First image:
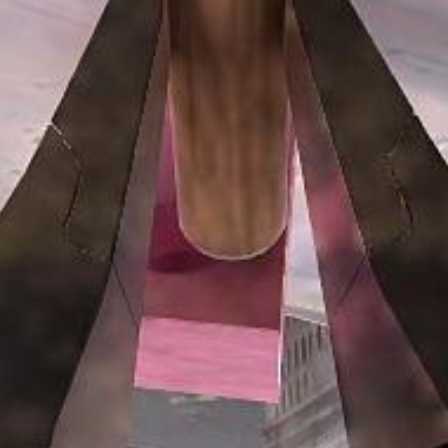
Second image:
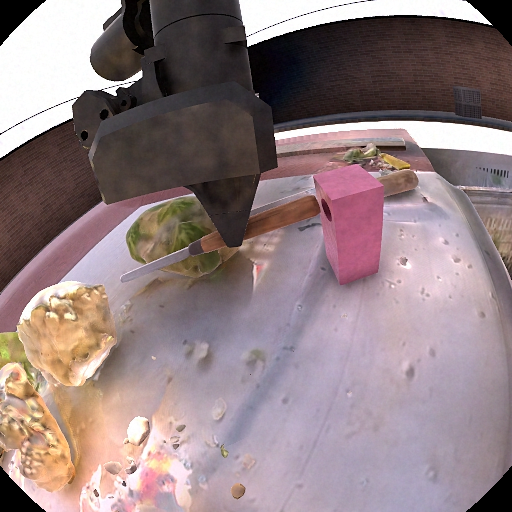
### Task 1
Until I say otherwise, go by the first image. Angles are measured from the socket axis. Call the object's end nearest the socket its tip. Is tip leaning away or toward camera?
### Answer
toward

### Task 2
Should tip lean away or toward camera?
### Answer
away

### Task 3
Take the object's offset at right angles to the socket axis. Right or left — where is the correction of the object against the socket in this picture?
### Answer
Left

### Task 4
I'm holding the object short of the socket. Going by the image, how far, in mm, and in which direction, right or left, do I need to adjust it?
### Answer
11.6 mm, left

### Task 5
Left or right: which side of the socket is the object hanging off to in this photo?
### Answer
right

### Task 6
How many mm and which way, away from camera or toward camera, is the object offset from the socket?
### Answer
2.3 mm toward the camera.
